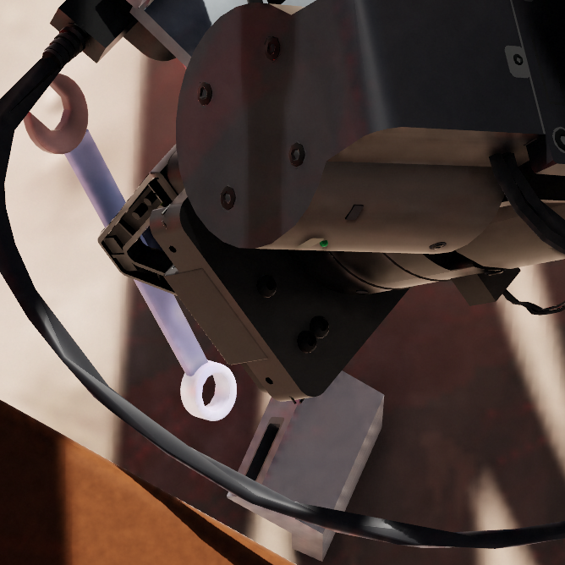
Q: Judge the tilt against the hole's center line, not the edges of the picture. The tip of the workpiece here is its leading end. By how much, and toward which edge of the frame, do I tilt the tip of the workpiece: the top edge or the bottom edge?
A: 27° toward the top edge

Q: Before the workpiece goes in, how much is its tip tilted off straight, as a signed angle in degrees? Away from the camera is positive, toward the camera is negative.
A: +15°

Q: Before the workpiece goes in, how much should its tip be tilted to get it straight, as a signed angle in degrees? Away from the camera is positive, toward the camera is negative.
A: -15°

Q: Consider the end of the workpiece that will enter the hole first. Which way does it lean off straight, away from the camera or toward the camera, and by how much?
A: Away from the camera, 15°

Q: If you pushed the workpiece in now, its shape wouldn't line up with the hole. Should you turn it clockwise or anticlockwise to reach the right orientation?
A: Turn it clockwise.

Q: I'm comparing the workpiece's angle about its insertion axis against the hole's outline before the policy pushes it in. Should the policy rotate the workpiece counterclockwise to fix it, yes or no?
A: No.

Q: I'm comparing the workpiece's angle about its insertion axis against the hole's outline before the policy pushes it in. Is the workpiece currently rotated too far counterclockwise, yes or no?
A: Yes.

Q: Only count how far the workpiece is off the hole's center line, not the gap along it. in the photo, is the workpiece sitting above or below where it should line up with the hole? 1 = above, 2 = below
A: 1

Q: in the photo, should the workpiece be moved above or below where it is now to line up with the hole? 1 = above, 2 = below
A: 2

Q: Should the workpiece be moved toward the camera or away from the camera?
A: toward the camera

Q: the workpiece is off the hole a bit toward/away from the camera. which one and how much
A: away, 6.3 mm
